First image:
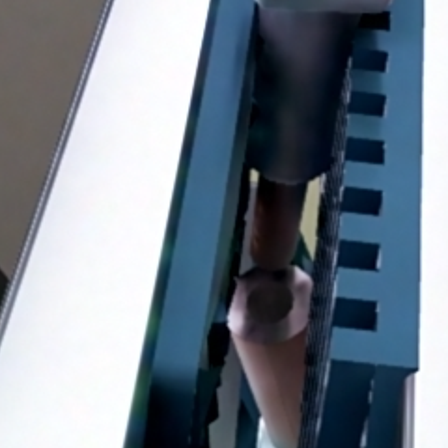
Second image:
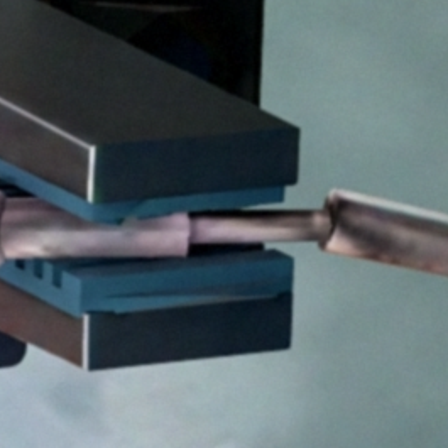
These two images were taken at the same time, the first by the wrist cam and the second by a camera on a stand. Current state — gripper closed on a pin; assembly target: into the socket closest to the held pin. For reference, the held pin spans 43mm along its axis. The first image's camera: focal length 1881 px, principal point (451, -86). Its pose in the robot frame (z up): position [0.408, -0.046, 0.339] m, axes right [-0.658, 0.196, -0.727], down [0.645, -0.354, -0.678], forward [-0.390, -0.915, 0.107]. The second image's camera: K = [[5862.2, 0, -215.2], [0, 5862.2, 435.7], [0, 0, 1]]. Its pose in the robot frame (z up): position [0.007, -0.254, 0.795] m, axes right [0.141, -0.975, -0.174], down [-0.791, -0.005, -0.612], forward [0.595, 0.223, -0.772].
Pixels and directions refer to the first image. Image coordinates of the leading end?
(271, 252)

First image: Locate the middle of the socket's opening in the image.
(269, 303)

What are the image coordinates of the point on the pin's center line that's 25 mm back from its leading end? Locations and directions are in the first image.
(304, 49)

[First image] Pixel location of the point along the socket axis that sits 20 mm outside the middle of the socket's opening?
(230, 143)

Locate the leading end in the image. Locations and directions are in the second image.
(330, 225)

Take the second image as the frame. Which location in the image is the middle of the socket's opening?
(329, 219)

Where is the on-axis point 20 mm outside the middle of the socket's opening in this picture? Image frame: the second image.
(137, 184)

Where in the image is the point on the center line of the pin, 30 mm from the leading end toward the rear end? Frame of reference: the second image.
(32, 228)

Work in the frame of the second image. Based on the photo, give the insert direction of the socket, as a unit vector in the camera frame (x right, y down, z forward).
[0.97, 0.17, 0.14]

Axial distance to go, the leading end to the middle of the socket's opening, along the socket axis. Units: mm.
1 mm

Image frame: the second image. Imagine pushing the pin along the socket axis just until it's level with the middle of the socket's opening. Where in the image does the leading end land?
(336, 226)

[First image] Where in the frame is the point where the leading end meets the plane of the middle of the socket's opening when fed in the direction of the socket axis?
(272, 256)

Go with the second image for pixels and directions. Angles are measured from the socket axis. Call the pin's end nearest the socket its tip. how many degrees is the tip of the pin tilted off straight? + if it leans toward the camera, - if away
+3.1°

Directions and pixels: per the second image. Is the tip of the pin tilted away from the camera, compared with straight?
No

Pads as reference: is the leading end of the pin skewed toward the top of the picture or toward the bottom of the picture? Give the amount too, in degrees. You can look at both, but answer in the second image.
Up, 0.4°

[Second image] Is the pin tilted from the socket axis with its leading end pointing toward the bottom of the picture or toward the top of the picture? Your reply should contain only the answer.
Up

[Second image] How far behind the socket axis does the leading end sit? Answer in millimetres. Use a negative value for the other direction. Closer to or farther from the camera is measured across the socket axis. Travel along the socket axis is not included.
-4
